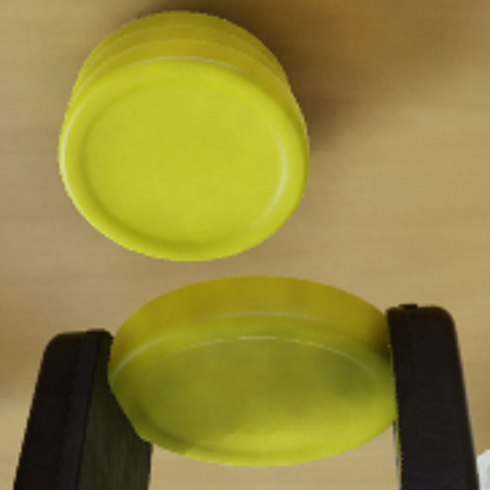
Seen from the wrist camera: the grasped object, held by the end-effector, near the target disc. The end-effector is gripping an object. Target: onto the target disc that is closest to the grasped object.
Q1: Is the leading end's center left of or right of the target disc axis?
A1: right

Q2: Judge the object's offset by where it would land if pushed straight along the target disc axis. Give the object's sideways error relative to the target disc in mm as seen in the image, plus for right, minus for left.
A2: +10 mm

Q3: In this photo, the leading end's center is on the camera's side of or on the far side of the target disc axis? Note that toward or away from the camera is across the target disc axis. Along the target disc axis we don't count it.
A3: far side

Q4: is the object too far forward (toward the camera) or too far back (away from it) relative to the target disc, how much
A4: too far back, 8 mm

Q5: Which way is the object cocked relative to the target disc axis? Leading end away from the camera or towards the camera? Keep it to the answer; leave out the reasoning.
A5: towards

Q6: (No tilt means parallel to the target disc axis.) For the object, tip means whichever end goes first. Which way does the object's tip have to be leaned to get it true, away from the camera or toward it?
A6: Away

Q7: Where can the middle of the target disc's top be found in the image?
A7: [182, 172]

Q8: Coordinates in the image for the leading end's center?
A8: [257, 362]

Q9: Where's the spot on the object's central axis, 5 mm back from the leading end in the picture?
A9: [257, 403]

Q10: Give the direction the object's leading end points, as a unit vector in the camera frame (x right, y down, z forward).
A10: [0.01, -0.75, 0.66]

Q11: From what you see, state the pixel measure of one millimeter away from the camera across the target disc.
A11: 6.5

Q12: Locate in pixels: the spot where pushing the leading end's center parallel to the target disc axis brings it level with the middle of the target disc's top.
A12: [256, 222]

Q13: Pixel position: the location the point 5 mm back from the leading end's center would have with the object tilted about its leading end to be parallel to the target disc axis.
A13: [258, 400]
